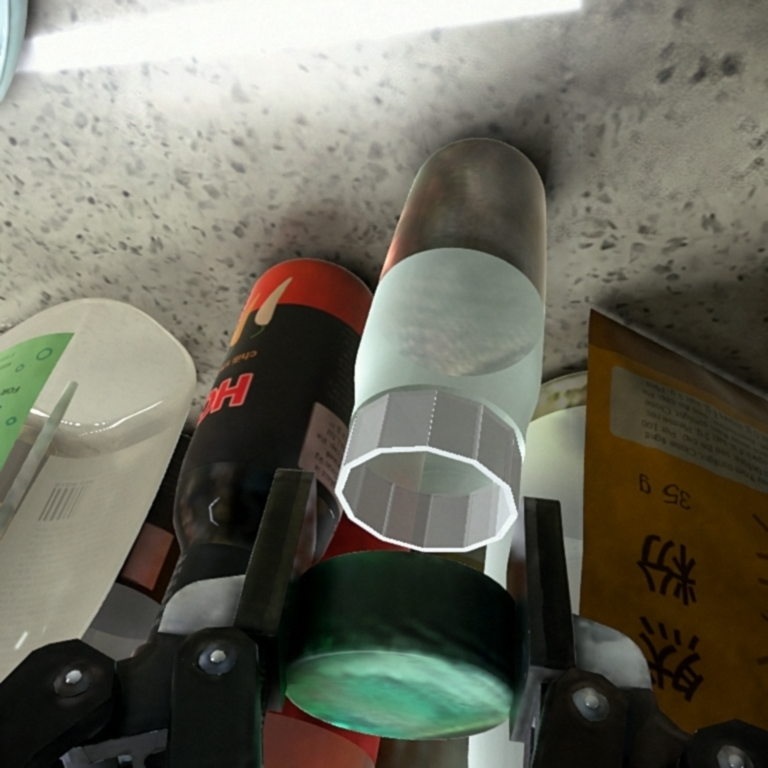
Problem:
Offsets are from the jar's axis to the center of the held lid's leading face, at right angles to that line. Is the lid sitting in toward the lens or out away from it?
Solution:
out
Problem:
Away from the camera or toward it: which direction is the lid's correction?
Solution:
Toward the camera.
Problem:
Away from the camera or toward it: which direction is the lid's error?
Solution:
Away from the camera.
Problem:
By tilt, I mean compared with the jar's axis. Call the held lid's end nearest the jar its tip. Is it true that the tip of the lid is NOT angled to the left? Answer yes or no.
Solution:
no
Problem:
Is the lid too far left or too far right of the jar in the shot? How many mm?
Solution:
Left, 0.6 mm
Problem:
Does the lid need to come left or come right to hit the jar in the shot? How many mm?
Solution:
Right, 0.6 mm
